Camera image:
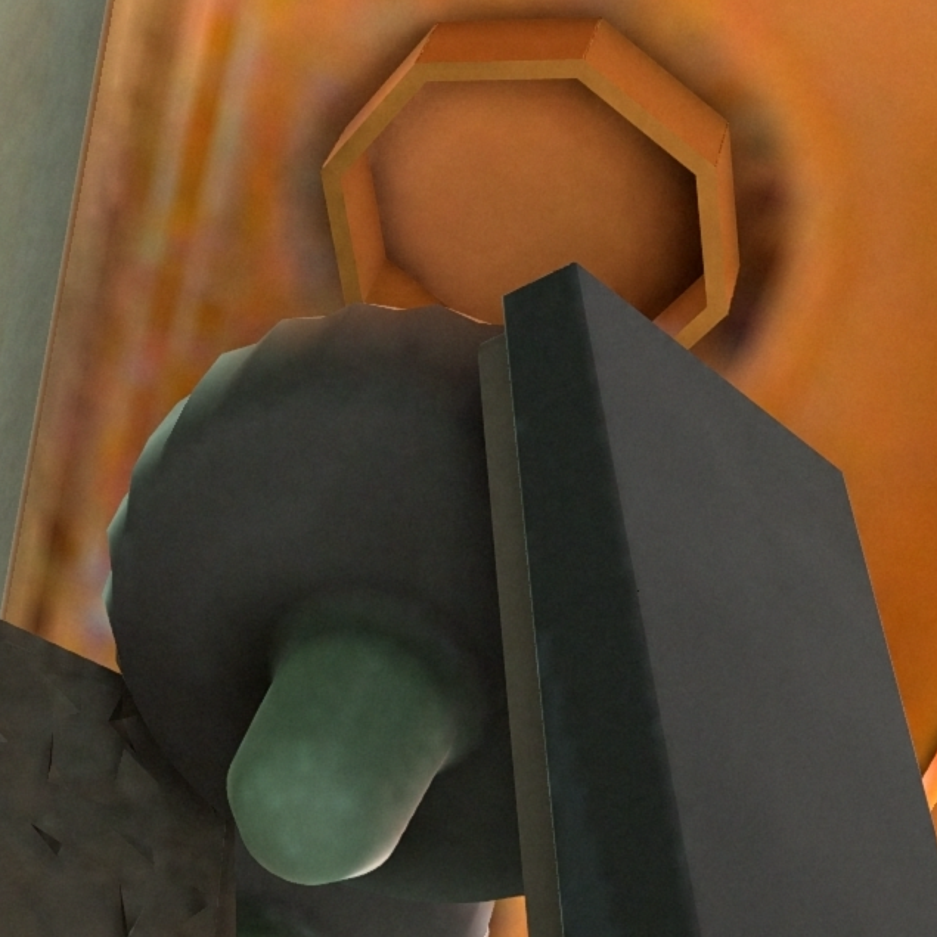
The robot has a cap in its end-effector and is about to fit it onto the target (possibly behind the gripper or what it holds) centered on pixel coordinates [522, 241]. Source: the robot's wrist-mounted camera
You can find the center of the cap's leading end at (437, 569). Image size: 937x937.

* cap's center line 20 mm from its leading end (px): (325, 781)
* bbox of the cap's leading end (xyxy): [153, 293, 743, 816]
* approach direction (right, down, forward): [0.25, -0.54, 0.81]
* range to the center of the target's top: 15.9 cm
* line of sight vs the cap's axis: 37.5°
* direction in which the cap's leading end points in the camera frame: [0.30, -0.45, 0.84]
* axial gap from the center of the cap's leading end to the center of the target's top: 35 mm
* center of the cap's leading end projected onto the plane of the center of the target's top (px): (554, 261)

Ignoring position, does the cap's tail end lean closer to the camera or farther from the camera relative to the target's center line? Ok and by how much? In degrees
closer, 4.2°

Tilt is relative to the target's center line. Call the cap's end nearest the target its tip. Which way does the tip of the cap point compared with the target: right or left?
Right

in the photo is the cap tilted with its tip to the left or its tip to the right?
right

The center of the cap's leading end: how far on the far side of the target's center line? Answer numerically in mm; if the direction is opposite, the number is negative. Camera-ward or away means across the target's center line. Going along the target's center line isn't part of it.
1
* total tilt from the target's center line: 6.0°
